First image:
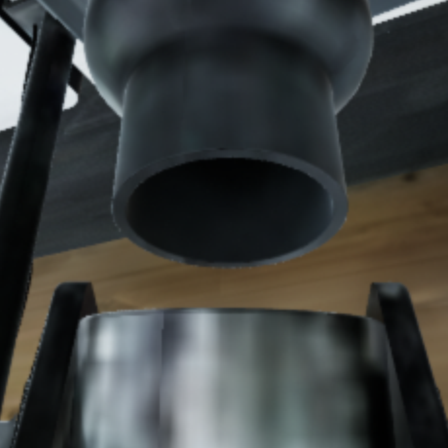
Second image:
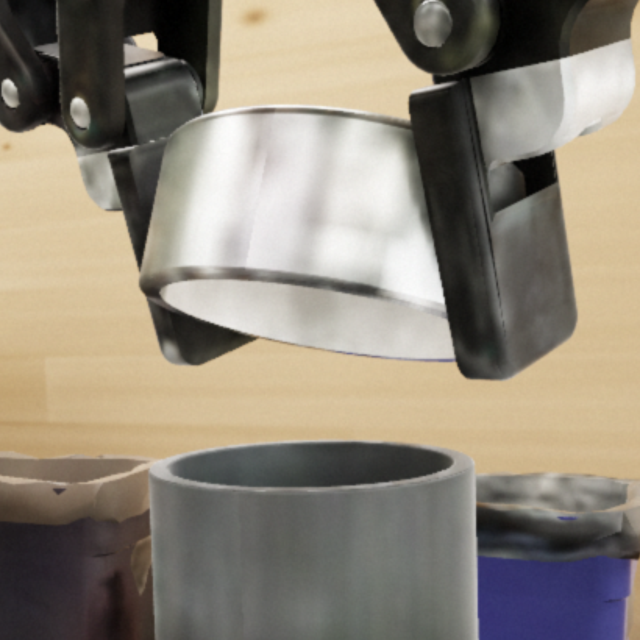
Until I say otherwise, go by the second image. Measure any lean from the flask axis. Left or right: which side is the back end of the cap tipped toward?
Right

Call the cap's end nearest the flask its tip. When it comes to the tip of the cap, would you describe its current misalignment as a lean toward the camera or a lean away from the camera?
Toward

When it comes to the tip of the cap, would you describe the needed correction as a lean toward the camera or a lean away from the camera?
Away

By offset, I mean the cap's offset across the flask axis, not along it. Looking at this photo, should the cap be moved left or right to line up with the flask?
It should be moved left.

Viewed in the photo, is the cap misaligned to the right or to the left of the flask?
Right

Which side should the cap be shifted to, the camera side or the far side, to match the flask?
The camera side, 2.5 mm.

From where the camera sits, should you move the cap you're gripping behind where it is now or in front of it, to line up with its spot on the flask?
In front

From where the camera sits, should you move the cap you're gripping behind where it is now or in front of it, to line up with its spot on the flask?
In front
